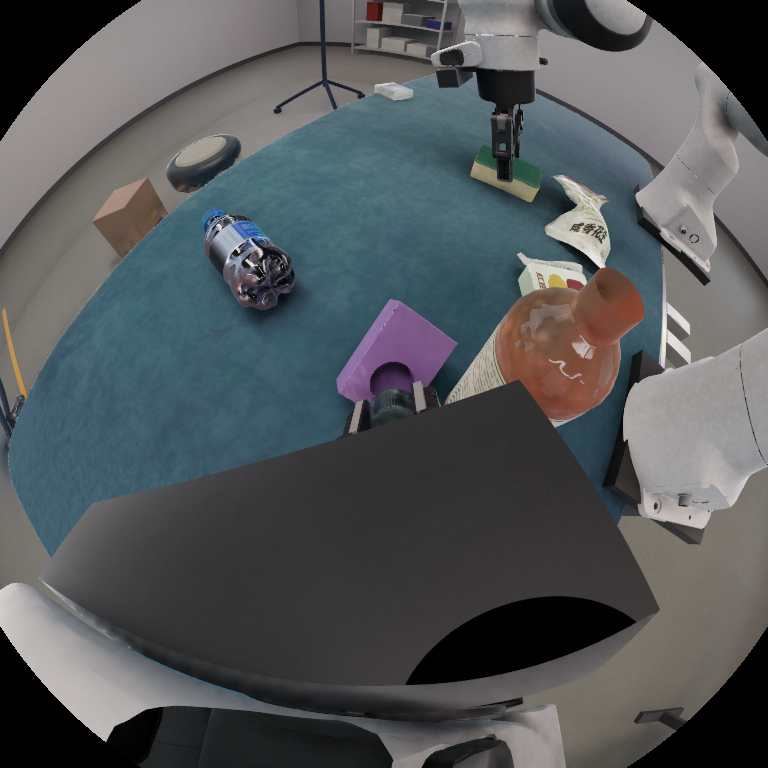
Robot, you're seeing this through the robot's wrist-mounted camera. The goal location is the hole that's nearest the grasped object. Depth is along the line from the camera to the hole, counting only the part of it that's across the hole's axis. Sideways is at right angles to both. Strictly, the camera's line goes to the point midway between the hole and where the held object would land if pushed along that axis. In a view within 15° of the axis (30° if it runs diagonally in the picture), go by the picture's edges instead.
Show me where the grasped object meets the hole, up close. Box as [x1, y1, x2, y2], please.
[330, 340, 440, 450]
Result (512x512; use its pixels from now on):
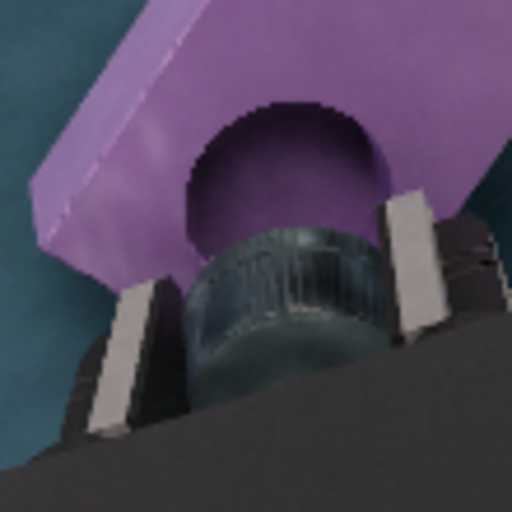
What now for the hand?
Tilt the grasped object's back end 17 deg right and 15 deg toward the camera, pivoting on its leading end. Move the grasped object 7.1 mm right and 5.3 mm toward the camera. Then guide it straight in.
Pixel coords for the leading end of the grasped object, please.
[297, 311]
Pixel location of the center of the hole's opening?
[290, 206]
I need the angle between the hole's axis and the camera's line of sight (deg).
22 deg
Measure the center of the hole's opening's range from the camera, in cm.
21.7 cm
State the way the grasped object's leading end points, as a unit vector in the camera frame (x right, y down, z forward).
[-0.05, -0.64, 0.77]
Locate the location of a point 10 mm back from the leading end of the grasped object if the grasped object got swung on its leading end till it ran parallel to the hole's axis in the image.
[313, 340]
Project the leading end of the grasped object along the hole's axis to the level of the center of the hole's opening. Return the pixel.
[267, 258]
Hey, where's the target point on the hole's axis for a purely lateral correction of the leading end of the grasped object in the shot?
[323, 254]
